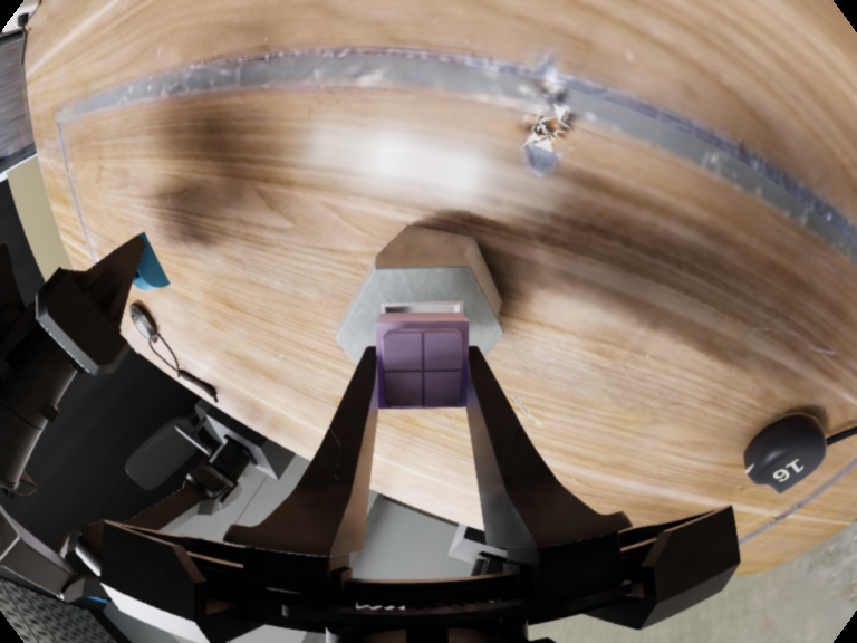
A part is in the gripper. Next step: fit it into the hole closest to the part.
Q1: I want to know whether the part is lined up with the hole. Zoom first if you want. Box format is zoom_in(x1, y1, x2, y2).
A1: zoom_in(320, 160, 550, 390)
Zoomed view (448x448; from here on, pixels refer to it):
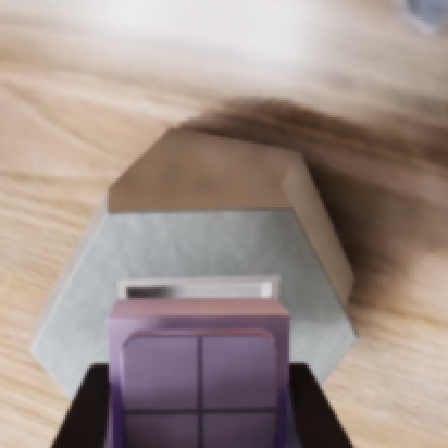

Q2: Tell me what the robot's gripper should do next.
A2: Tilt the part's rear end 21 deg away from the camera, pivoting on its leading end. Move the part 0.16 cm right and 1.21 cm away from the camera. Then slide it straight in.

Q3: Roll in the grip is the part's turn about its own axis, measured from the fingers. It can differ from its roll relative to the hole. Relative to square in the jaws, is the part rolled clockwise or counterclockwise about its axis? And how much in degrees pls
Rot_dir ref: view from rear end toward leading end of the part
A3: 0 deg
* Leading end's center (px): (196, 374)
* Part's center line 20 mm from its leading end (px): (199, 405)
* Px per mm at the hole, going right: 4.1
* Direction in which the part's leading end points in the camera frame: [-0.05, -0.18, 0.98]
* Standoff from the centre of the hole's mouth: 2.80 cm
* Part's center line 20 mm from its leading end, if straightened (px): (207, 440)
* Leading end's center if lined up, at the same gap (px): (211, 418)
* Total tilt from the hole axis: 21 deg
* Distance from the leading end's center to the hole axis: 1.22 cm
